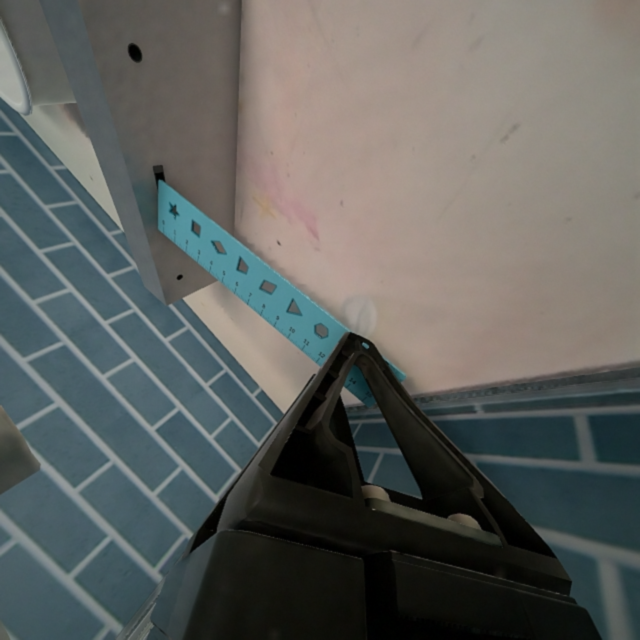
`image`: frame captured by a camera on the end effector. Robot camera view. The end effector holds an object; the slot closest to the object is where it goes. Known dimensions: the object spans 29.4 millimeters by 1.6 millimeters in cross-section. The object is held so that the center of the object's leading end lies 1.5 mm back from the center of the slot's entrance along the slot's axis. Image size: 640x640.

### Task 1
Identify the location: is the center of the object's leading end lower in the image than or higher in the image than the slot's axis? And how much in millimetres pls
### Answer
3.6 mm lower
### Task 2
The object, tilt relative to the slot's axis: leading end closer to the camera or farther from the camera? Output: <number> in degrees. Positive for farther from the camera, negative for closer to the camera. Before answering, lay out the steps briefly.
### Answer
If it were straight, the object would be seen about 40° from end-on
It's seen about 41° from end-on
Its rear end leans 41 - 40 = 1° farther from the camera, so its leading end points closer to the camera
=> -1
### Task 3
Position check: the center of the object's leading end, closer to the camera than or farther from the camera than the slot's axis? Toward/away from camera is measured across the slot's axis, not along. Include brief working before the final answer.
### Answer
Leading end at (159, 205), slot at (164, 202)
Gap along the axis ≈ 1.5 mm
Pushed straight in, it lands at (157, 204)
Its miss has a component of 3.8 px closer to the camera
Scale that way ≈ 1.73 px/mm
Offset = 3.8 / 1.73 = 2.2 mm
=> closer
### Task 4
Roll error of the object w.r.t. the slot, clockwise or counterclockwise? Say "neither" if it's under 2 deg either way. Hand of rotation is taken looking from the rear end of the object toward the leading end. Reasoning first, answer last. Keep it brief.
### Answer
Across its leading end, its midline runs from (159, 229) to (159, 179)
Matched to the slot, that would run from (164, 228) to (154, 179)
So it's rolled about 12° clockwise
=> clockwise
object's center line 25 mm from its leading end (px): (189, 230)
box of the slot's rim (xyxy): [154, 172, 172, 227]
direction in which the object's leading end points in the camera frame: [-0.77, -0.62, 0.15]
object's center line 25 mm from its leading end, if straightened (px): (189, 229)
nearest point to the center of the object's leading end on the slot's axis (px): (166, 203)
